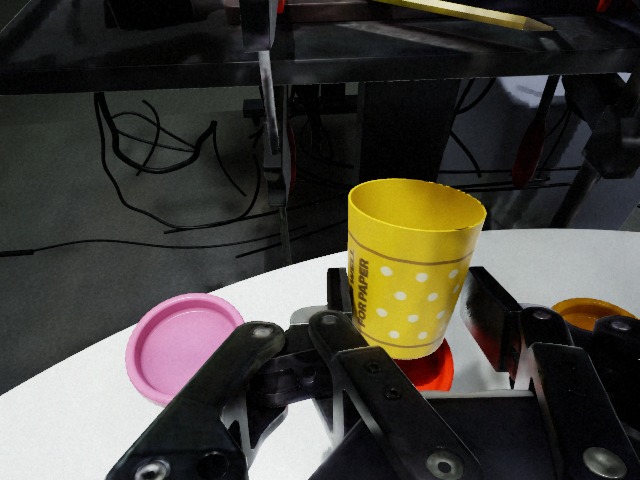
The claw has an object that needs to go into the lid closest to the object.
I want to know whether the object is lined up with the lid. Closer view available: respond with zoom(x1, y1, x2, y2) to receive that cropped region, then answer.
zoom(260, 140, 600, 480)
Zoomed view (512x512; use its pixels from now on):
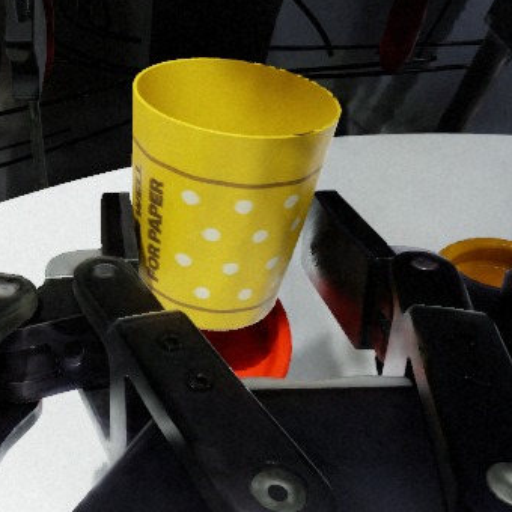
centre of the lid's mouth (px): (196, 327)
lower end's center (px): (203, 285)
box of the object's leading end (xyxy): [133, 244, 274, 334]
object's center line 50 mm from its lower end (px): (232, 113)
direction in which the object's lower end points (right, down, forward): [-0.05, 0.89, 0.46]
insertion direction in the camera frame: [0.02, 0.65, 0.76]
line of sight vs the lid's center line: 27°
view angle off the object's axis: 52°
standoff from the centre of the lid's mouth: 9.9 mm
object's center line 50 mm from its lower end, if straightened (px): (231, 166)
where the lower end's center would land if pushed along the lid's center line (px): (199, 302)
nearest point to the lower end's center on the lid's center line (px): (200, 310)
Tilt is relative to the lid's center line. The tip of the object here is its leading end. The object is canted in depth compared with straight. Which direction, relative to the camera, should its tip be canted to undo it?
Away from the camera
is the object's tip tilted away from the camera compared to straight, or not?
no
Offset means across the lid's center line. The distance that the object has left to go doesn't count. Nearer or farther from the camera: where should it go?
nearer
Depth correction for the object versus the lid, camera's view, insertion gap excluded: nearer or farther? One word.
nearer
